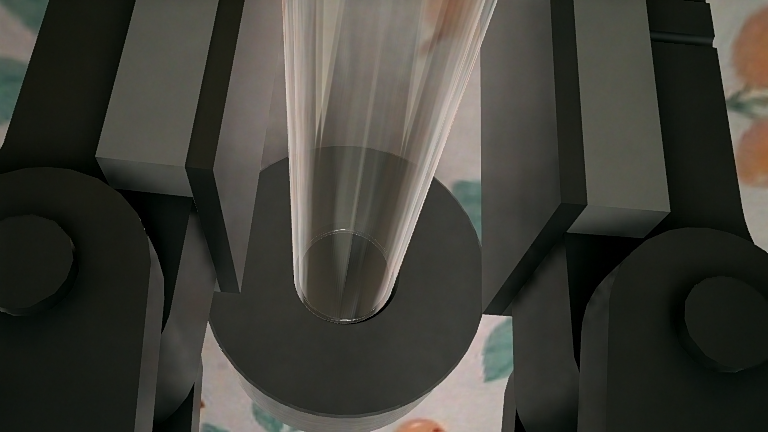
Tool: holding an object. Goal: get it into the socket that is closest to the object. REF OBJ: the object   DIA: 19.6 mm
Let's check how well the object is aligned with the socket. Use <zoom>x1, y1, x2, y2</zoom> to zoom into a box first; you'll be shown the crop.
<zoom>190, 82, 540, 432</zoom>
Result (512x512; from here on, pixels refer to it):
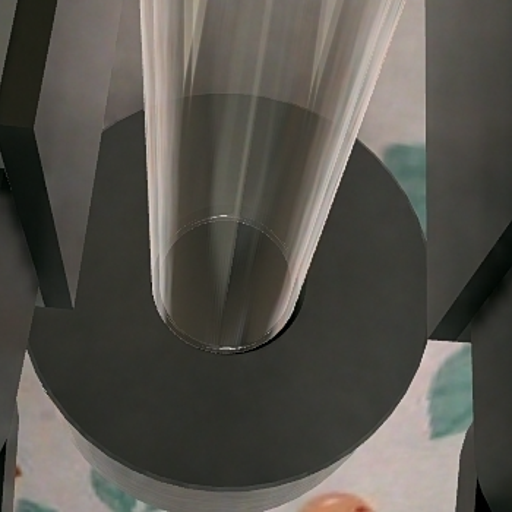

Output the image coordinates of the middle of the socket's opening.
(229, 277)

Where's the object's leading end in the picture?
(225, 282)

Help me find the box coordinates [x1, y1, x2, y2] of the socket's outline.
[150, 204, 306, 354]

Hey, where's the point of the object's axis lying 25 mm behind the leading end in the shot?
(235, 217)

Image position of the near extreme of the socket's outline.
(216, 353)

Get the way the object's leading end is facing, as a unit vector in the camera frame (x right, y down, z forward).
[-0.09, 0.37, 0.92]

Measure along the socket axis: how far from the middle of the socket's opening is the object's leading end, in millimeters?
4.3 mm

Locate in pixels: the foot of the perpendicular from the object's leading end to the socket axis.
(230, 268)

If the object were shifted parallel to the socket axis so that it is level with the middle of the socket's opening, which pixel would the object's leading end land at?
(223, 291)

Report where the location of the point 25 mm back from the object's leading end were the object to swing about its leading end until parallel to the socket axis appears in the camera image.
(235, 220)

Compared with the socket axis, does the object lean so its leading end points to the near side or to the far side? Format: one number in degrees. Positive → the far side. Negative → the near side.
-1

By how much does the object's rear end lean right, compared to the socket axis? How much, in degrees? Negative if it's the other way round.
0

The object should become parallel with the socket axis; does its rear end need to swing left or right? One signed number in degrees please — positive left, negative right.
0

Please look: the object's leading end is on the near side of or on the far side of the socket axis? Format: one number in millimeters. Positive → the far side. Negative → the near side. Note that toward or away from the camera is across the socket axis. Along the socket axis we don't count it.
-2.1

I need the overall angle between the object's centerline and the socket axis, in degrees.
1
